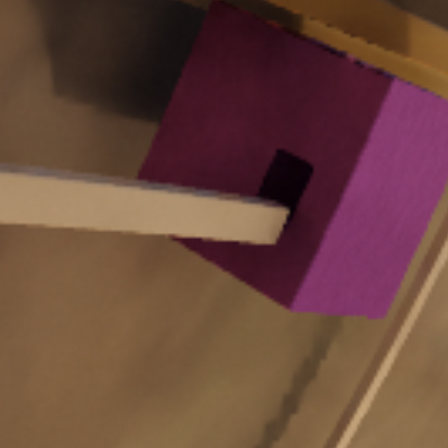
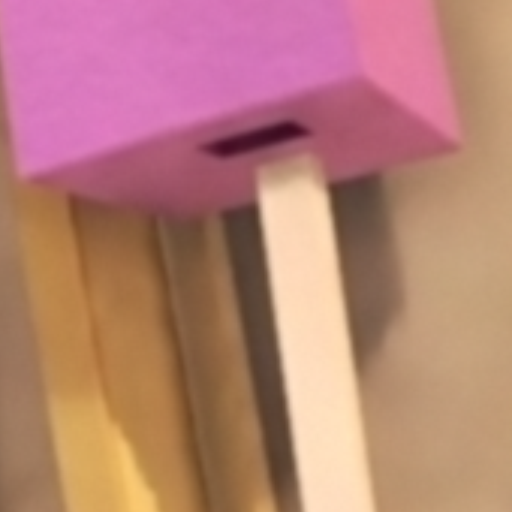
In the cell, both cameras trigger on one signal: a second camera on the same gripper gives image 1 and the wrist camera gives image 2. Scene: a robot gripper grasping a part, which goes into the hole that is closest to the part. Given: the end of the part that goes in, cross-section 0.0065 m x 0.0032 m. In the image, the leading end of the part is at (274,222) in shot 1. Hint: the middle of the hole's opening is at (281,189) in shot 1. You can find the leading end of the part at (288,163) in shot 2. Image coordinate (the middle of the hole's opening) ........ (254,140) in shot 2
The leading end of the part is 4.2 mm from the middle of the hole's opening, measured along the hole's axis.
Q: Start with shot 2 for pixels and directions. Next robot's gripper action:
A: Swing the part's tail end 5° away from the camera, pivoting on its leading end. Shift the part 2.8 mm left and 4.8 mm away from the camera. Then push it straight in.
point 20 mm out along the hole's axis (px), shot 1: (214,173)
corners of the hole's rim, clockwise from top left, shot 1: (277,146), (315,166), (285,232), (249,211)
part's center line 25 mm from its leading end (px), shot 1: (193,219)
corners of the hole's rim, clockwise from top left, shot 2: (191,147), (289,119), (316,133), (222,159)
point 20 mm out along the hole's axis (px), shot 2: (288,330)
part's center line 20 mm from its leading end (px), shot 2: (324,359)
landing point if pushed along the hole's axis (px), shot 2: (280,122)
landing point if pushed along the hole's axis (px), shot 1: (287,225)
